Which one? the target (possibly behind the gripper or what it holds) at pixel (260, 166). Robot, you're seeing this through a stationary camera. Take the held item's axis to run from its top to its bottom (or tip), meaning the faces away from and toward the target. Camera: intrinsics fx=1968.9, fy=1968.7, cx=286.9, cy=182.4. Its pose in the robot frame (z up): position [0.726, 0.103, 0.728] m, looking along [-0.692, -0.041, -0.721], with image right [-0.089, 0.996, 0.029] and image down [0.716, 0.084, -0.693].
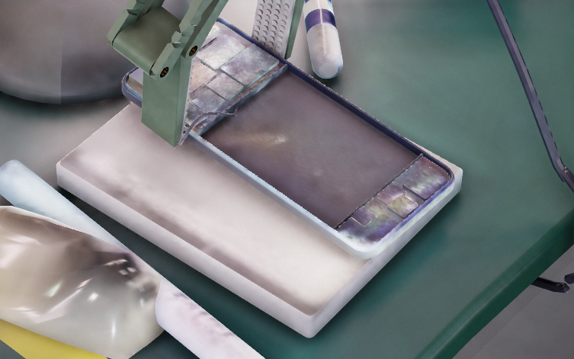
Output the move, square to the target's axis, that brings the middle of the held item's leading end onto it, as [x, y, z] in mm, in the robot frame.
[16.9, -11.1, 0.0]

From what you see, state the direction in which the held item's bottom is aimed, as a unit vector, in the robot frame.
[-0.02, -0.04, -1.00]

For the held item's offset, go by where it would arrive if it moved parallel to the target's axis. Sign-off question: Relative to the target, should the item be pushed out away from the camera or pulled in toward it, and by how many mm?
In toward the camera, 16.1 mm

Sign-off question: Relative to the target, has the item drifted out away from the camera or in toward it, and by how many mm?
Out away from the camera, 16.1 mm

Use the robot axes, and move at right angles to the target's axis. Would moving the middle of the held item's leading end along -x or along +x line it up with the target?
+x

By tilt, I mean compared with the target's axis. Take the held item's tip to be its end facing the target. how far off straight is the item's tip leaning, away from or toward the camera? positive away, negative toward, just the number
+2°

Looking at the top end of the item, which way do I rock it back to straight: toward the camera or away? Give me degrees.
Away from the camera, 2°

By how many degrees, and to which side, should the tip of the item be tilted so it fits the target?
2° to the right

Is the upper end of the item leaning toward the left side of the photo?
No

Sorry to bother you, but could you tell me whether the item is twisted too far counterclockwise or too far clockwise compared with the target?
Clockwise

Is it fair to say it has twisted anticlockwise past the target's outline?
No

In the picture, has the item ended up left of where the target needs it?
No

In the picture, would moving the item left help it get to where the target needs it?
Yes

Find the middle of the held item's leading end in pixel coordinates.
(285, 136)

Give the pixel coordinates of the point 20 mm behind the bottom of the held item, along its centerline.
(287, 109)

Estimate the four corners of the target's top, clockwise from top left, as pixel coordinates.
(53, 163), (215, 31), (465, 168), (311, 320)

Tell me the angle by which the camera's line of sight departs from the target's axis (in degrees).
44 degrees

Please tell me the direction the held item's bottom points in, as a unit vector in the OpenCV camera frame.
[-0.06, 0.67, 0.74]

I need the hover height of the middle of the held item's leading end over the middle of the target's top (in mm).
5.7 mm

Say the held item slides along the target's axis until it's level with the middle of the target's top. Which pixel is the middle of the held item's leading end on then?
(284, 144)
